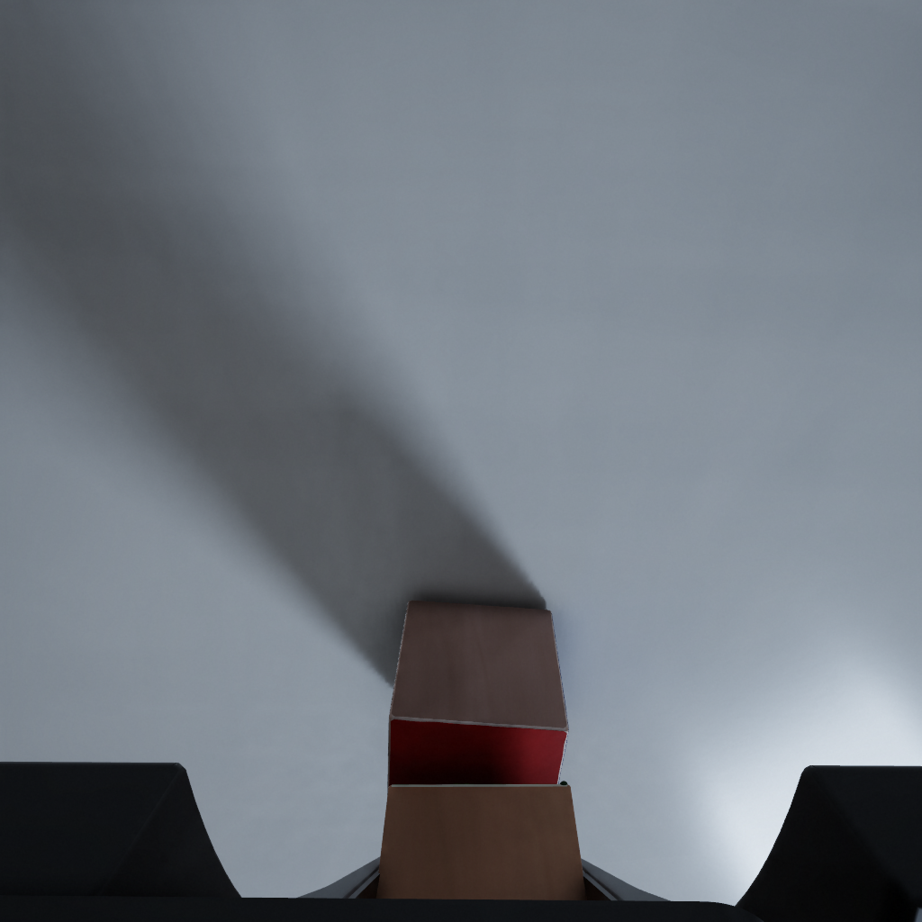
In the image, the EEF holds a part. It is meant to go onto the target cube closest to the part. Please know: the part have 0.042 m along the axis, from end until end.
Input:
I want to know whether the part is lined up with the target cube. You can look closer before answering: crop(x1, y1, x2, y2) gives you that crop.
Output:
crop(310, 562, 670, 922)
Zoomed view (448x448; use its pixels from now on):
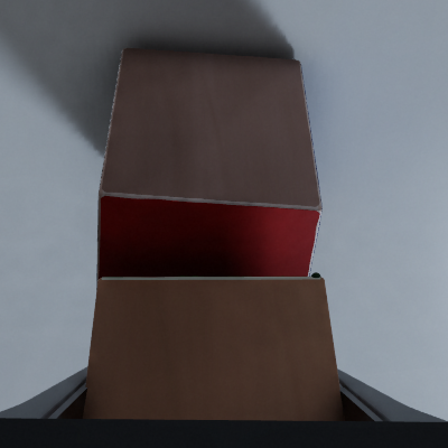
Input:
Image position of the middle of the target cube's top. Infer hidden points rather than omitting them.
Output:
[202, 277]
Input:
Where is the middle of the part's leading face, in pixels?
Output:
[211, 336]
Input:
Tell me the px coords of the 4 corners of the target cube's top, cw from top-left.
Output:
[96, 192], [324, 208], [296, 352], [94, 338]
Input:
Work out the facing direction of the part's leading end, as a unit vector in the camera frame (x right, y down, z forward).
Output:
[0.01, -0.50, 0.87]
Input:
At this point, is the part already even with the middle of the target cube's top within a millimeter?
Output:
No
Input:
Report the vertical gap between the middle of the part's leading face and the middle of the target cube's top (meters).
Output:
0.0076
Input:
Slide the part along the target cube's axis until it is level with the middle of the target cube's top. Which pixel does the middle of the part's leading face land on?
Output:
[211, 297]
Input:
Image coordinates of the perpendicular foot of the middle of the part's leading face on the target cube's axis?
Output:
[201, 315]
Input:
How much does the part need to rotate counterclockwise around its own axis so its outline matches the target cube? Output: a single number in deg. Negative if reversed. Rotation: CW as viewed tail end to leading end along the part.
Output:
-5
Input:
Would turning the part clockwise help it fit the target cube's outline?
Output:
Yes.
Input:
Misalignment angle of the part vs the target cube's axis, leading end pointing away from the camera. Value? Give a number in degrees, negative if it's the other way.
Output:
-4
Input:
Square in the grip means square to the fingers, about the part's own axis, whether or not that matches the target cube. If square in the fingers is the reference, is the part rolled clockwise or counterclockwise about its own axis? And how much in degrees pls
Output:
1 deg counterclockwise
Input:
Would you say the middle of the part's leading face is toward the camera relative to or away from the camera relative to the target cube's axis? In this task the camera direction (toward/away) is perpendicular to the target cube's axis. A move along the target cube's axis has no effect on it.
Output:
Away
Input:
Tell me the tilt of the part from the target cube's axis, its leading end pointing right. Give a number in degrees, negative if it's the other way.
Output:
-1
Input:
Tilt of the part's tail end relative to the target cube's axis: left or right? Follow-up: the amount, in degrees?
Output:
1 deg right
